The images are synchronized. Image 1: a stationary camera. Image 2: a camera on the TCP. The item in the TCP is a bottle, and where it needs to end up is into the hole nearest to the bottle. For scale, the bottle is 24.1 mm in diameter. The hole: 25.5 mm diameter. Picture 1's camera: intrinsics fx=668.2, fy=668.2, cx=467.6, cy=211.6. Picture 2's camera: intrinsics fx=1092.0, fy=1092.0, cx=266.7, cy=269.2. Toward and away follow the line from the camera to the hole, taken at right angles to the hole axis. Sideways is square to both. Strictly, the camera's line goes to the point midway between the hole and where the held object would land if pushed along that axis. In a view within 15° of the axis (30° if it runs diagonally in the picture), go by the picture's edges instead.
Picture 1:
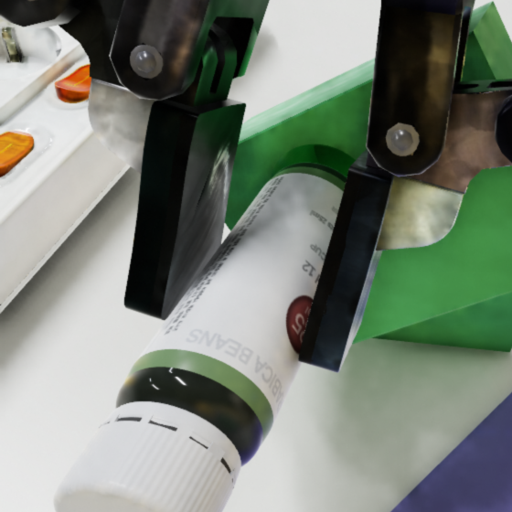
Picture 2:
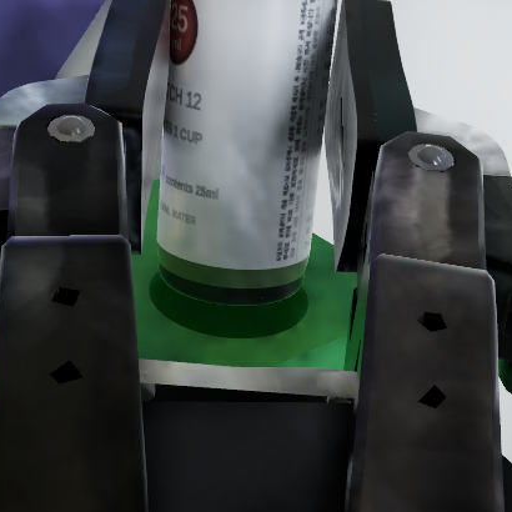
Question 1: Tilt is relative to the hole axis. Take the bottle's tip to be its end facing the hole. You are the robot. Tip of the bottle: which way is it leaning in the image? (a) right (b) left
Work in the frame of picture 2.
a
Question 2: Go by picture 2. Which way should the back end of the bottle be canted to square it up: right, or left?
It should be canted right.
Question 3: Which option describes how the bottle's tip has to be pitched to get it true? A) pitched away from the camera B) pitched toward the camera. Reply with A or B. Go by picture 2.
A
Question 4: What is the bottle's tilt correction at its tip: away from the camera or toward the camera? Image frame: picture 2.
The tip needs 9.1° away from the camera.
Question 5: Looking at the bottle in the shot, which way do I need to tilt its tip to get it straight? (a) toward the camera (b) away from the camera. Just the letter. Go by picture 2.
b
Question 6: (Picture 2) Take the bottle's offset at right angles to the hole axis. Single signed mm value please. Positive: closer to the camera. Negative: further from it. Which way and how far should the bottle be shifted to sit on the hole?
1
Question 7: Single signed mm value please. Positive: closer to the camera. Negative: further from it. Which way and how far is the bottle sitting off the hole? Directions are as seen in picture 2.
-1
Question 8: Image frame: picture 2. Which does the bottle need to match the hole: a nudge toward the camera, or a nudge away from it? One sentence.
It needs a nudge toward the camera.
